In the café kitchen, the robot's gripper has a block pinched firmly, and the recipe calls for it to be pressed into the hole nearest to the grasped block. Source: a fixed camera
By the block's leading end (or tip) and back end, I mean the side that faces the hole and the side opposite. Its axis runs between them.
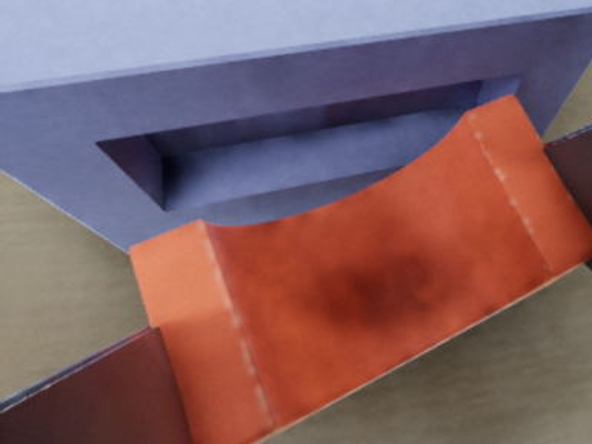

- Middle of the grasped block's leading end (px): [344, 188]
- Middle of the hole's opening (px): [335, 146]
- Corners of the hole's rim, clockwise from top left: [93, 142], [525, 72], [489, 148], [164, 212]
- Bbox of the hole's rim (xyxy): [93, 72, 525, 212]
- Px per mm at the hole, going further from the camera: 2.2
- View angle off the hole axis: 67°
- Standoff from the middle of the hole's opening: 8.9 mm
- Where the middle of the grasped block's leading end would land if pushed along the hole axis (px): [335, 140]
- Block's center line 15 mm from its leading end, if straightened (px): [361, 276]
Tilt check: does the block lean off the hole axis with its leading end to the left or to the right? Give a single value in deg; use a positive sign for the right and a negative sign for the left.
-12
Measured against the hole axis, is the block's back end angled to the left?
No
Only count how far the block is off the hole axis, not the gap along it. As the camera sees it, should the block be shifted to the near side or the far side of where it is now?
the far side
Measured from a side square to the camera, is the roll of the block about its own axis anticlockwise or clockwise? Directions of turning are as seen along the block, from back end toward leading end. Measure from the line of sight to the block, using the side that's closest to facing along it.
Clockwise
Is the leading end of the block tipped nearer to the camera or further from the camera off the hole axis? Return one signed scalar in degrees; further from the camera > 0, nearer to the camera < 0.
-1
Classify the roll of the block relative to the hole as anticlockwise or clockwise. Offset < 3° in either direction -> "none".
none
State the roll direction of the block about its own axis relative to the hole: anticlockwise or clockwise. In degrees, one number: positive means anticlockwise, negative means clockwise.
0
